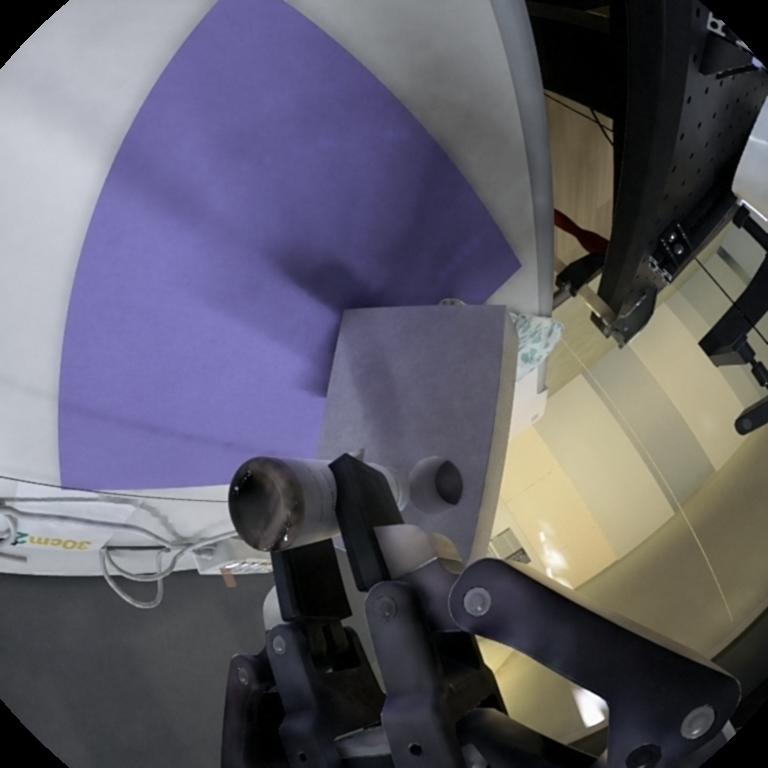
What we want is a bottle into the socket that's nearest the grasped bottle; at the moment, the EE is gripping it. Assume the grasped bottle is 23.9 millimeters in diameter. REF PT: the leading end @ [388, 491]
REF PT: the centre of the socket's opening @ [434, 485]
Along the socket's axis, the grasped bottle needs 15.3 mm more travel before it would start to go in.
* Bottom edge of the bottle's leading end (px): [391, 514]
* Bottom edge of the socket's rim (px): [438, 514]
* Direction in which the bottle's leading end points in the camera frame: [0.41, 0.23, 0.88]
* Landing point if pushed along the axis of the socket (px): [403, 488]
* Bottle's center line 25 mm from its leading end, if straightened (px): [355, 495]
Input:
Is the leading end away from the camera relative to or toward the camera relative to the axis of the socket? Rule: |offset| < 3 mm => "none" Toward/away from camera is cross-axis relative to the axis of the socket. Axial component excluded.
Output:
Away
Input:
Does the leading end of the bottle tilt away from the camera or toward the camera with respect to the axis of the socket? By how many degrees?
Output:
Away, 5°
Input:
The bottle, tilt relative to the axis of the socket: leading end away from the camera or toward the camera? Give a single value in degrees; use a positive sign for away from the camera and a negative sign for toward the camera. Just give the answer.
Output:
5
